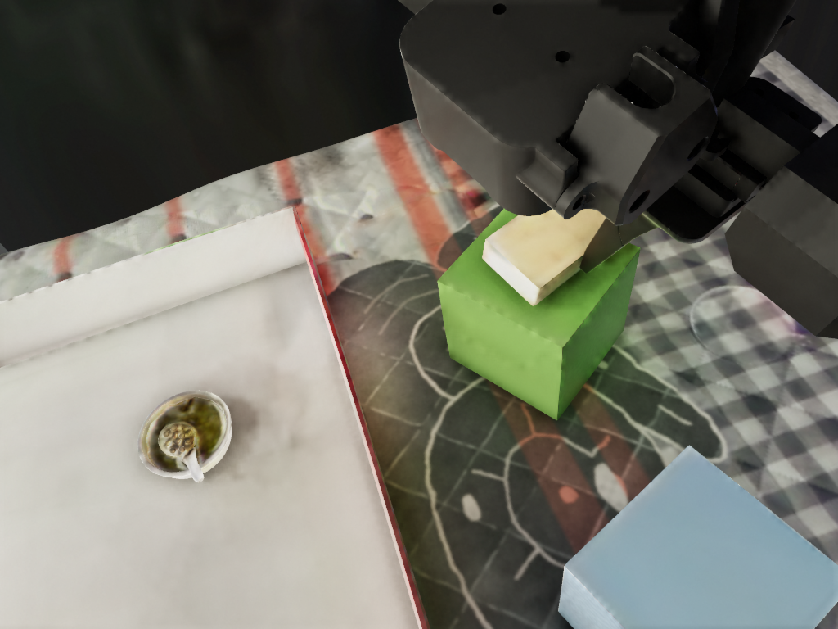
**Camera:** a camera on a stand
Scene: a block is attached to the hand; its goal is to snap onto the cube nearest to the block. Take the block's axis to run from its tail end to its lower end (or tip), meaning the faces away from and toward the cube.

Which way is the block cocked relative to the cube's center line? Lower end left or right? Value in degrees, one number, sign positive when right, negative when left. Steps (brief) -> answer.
Lower end at [559, 242]
10 mm back along its center line: [564, 227]
If it were straight, that would be at [560, 225]
The difference has a component of 4.3 px right
At about 2.57 px/mm, that's 4.3 / 2.57 = 1.7 mm
Its tail end leans asin(1.7 / 10) = 10° that way, so its lower end points left
So: -10
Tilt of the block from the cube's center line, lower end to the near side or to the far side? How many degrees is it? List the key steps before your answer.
If it were straight, the block would be seen about 42° from end-on
It's seen about 37° from end-on
Its tail end leans 42 - 37 = 5° to the near side, so its lower end points to the far side
So: 5 degrees to the far side
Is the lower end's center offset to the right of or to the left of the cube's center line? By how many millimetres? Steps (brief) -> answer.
Lower end at [559, 242], cube at [538, 263]
Gap along the axis ≈ 5.9 mm
Pushed straight on, it lands at [559, 251]
Its miss has a component of 20.5 px right
Scale that way ≈ 2.45 px/mm
Offset = 20.5 / 2.45 = 8.4 mm
So: 8.4 mm right
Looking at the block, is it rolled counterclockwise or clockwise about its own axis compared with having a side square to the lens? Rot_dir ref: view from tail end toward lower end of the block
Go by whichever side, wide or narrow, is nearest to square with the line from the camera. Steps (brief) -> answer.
Across its lower end, its midline runs from [533, 219] to [586, 265]
Square to the camera, that would run from [524, 231] to [595, 253]
So it's rolled about 28° clockwise
So: clockwise
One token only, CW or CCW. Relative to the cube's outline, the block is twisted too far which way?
CW
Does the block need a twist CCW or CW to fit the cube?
It needs an 11° twist CCW.
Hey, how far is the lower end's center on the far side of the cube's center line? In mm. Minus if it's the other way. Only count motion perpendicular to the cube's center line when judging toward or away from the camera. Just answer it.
+6.6
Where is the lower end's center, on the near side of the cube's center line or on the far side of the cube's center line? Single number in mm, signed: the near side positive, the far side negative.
-6.6
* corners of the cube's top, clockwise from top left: [517, 192], [641, 247], [562, 349], [436, 279]
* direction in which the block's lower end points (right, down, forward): [-0.03, 0.49, 0.87]
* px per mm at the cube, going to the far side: 1.9
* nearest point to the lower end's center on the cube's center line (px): [538, 254]
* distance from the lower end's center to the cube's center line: 10.7 mm
